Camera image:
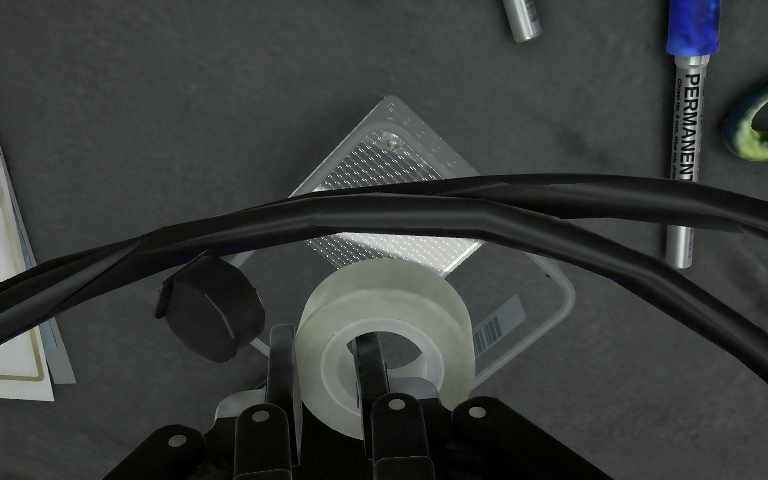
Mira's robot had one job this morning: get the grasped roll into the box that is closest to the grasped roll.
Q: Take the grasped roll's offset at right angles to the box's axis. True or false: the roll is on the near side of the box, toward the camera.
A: True
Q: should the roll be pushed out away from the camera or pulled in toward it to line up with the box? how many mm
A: pushed out away from the camera, 9 mm
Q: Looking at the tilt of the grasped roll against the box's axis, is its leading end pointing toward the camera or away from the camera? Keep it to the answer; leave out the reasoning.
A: Away
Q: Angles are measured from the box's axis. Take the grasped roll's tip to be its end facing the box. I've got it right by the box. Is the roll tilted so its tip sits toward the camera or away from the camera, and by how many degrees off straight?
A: Tip away from the camera, 2°
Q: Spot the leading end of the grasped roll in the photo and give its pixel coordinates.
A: [381, 334]
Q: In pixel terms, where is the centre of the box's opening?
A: [387, 300]
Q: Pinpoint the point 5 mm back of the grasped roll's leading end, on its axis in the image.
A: [380, 343]
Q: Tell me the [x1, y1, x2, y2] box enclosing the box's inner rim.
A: [205, 120, 576, 443]
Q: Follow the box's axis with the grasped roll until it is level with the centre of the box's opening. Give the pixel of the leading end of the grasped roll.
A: [387, 277]
